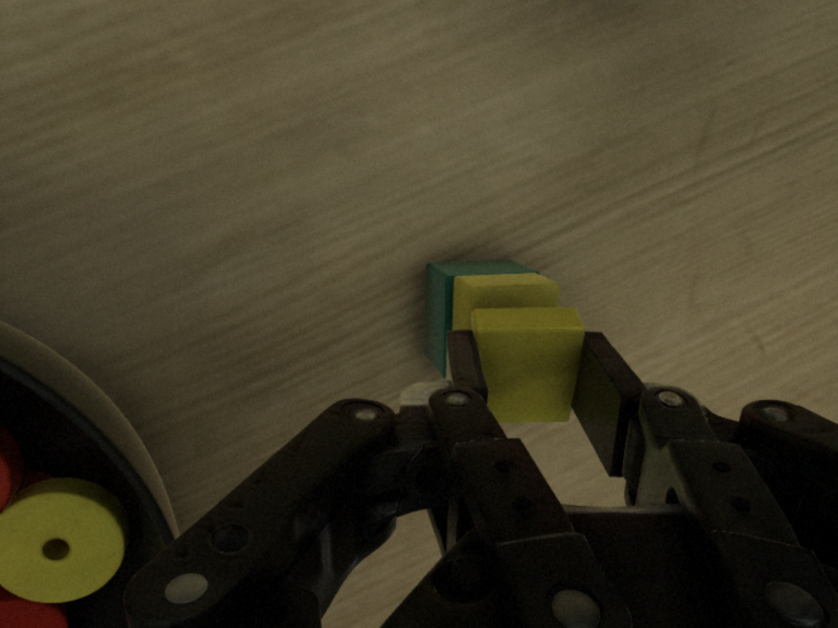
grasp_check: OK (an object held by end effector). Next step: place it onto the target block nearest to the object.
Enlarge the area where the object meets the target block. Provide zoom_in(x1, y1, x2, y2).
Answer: zoom_in(360, 210, 620, 470)
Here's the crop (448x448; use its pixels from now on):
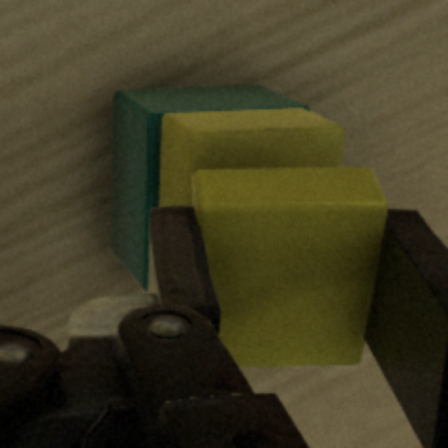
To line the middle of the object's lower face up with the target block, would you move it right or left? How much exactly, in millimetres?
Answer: 2.5 mm right
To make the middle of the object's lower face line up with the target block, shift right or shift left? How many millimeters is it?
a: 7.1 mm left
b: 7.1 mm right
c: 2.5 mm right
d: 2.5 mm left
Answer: c
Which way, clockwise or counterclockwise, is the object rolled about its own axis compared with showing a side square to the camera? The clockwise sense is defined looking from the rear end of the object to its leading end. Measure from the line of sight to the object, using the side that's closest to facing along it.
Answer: clockwise
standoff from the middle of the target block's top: 9.0 mm
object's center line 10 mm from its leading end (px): [284, 287]
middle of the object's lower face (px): [273, 249]
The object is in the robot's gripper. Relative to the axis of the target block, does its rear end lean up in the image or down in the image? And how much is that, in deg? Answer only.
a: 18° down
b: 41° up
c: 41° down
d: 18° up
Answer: a
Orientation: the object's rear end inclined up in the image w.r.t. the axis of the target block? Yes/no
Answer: no
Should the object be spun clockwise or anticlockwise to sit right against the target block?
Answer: clockwise
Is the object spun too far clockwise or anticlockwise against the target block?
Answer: anticlockwise
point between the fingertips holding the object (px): [276, 263]
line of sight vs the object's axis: 38°
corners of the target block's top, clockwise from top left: [191, 132], [348, 125], [334, 304], [184, 317]
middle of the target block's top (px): [266, 221]
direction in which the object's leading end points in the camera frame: [-0.03, -0.55, 0.84]
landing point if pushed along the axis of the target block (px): [252, 232]
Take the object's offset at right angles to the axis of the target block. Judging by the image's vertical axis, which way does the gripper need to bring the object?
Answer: Up
